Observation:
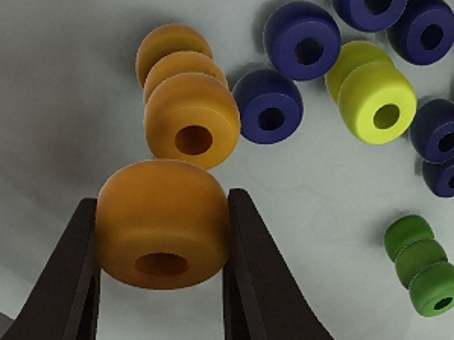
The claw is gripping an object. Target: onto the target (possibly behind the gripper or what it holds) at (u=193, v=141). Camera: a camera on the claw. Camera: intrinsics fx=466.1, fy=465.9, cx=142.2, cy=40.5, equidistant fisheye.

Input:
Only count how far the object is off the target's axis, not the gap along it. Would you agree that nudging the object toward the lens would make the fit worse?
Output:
Yes
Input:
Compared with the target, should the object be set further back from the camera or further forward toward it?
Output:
Further back
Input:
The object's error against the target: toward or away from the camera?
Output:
Toward
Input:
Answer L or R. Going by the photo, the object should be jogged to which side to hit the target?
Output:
R
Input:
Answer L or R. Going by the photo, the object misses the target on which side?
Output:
L
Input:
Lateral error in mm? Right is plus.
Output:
-8.2 mm
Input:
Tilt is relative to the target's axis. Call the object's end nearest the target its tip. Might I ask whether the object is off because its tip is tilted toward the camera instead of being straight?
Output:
Yes
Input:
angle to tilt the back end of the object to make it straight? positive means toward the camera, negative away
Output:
+10°
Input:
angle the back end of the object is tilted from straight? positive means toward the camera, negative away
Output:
-10°
